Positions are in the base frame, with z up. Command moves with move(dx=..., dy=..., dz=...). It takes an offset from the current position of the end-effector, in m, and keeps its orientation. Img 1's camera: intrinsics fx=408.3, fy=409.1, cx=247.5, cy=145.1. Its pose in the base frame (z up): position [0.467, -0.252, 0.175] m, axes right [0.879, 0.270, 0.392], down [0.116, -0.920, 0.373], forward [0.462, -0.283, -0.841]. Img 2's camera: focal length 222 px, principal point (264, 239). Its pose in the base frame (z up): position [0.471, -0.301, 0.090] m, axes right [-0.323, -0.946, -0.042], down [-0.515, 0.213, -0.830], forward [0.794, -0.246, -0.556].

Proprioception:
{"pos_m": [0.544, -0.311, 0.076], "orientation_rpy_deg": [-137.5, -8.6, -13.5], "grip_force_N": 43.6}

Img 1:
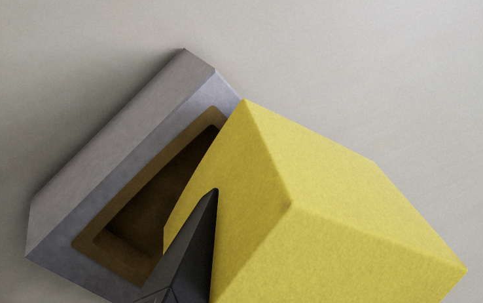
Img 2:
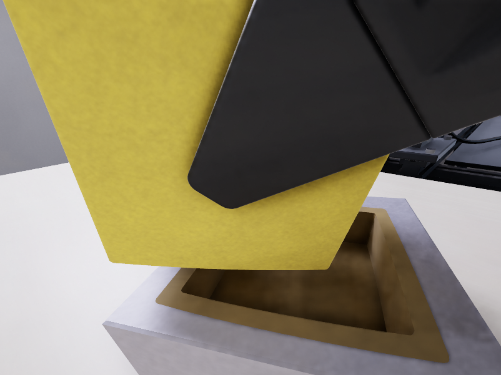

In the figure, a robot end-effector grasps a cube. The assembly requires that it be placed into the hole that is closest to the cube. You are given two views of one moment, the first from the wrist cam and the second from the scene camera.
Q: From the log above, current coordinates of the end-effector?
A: [0.544, -0.311, 0.076]
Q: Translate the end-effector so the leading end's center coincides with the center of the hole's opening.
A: move(dx=-0.017, dy=-0.021, dz=-0.011)
